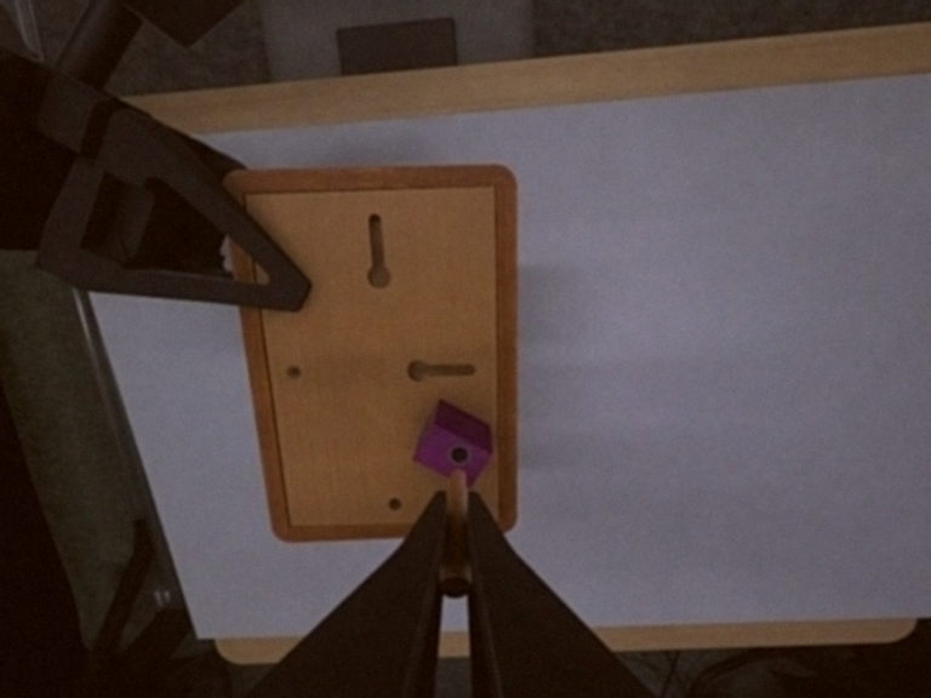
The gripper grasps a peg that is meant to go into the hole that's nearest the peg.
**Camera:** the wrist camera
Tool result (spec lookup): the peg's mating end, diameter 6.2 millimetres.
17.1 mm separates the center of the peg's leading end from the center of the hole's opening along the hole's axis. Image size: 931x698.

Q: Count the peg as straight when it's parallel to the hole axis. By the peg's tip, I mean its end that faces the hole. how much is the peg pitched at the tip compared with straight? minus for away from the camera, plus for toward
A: +5°
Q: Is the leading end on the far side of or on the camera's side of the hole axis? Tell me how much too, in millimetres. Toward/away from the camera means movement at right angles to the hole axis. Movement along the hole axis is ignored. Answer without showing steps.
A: Camera's side, 2.0 mm
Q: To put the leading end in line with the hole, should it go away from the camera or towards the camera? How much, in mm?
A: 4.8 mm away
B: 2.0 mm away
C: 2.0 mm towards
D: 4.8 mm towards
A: B
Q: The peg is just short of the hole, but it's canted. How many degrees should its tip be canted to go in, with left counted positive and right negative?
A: -2°
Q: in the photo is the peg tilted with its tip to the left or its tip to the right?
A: left
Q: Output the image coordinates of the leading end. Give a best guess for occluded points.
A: (458, 475)
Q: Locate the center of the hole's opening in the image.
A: (459, 454)
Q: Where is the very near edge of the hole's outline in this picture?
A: (460, 446)
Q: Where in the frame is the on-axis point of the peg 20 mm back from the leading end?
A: (456, 520)
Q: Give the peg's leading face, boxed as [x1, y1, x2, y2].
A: [450, 469, 465, 481]
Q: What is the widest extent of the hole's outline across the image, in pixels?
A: 18 px
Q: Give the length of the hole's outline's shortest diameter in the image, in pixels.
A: 16 px
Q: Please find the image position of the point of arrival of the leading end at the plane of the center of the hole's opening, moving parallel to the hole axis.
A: (459, 450)
